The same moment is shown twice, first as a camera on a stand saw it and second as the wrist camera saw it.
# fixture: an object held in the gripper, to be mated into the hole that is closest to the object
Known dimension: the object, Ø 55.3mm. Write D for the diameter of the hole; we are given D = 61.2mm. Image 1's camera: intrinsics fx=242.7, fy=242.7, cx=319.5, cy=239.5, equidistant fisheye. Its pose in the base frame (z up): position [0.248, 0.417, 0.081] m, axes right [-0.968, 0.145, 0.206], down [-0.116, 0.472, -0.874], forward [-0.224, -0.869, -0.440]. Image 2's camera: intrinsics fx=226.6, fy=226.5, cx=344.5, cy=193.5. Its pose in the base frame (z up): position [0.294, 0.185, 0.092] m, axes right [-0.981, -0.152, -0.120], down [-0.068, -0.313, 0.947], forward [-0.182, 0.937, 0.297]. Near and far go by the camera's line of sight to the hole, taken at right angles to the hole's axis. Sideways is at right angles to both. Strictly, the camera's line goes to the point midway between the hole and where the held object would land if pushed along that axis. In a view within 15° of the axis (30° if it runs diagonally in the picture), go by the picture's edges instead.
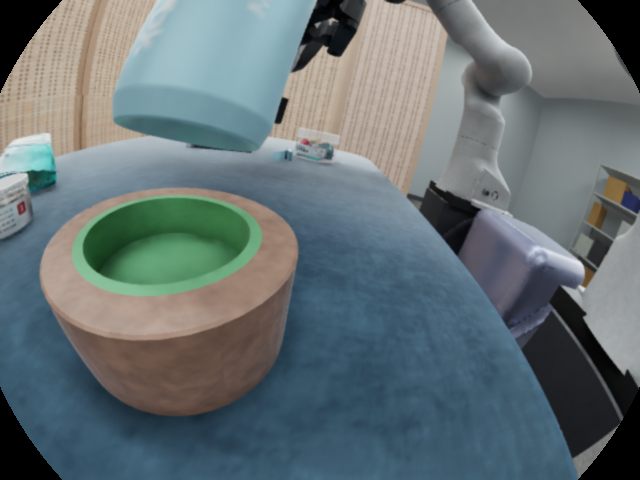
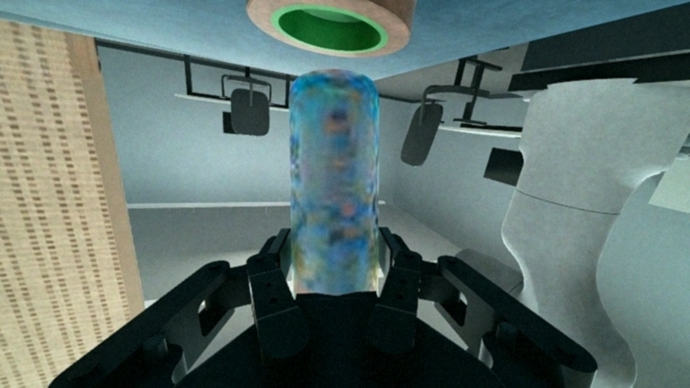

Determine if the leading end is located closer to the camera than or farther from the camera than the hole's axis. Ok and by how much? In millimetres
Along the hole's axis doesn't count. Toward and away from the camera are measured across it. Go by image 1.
farther, 4.1 mm

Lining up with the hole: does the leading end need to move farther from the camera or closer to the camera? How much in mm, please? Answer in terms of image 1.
closer, 4.1 mm

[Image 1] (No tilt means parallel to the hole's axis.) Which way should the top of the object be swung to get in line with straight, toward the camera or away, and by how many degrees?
Toward the camera, 12°

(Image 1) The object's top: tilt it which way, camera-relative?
Toward the camera.

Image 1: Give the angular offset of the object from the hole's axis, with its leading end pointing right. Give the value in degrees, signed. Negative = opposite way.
-10

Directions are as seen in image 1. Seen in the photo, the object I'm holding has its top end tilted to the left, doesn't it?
No

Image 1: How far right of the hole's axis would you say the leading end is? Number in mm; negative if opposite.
6.9
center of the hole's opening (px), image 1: (165, 227)
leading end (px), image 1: (185, 135)
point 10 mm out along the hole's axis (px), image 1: (163, 200)
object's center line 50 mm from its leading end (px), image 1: (233, 13)
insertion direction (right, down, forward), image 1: [-0.21, 0.87, 0.44]
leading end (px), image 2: (334, 88)
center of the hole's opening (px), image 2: (330, 34)
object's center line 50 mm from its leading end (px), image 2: (334, 168)
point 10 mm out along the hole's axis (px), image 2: (329, 52)
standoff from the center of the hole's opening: 30.6 mm
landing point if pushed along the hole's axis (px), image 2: (339, 31)
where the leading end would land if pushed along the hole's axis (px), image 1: (183, 221)
